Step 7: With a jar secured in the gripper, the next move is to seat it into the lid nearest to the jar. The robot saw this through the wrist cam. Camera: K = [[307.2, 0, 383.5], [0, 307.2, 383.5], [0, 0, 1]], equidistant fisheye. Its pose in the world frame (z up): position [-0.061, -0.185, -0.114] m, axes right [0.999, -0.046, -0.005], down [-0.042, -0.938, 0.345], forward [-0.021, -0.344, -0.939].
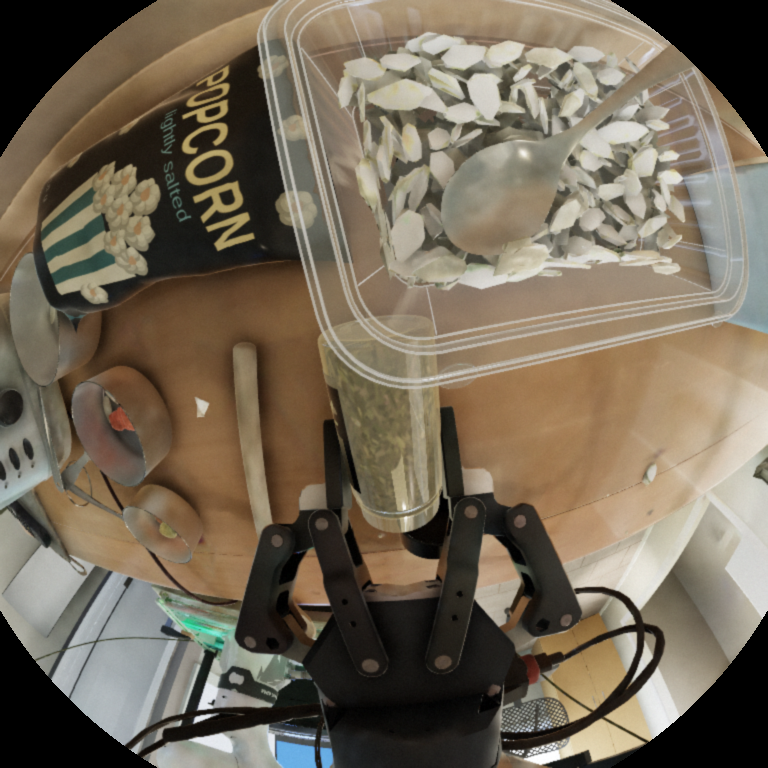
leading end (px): (400, 503)
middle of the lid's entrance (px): (438, 513)
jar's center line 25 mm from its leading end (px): (394, 463)
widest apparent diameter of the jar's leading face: 78 px
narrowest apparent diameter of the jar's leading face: 54 px
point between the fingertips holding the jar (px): (390, 416)
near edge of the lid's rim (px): (443, 543)
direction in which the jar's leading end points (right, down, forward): [0.13, 0.91, 0.39]
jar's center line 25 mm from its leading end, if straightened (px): (394, 461)
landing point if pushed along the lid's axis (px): (403, 525)
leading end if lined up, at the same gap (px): (437, 491)
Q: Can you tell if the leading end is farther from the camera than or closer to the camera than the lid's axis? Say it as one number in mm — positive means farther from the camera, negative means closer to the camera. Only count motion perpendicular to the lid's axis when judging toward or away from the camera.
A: -6
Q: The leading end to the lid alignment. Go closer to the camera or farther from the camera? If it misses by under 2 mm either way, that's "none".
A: farther
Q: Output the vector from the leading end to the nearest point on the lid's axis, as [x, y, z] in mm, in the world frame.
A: [19.1, 1.5, -5.5]
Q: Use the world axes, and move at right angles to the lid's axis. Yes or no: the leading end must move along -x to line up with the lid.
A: no
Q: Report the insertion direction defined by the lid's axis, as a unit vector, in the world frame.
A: [0.08, -1.00, 0.01]
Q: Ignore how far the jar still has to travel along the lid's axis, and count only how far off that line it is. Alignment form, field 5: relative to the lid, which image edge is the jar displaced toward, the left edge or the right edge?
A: Left edge
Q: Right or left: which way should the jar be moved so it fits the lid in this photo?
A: right
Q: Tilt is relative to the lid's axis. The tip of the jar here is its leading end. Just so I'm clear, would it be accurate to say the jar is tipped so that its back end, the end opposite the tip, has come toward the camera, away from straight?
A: Yes
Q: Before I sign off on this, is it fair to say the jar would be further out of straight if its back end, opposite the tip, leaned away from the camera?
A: No
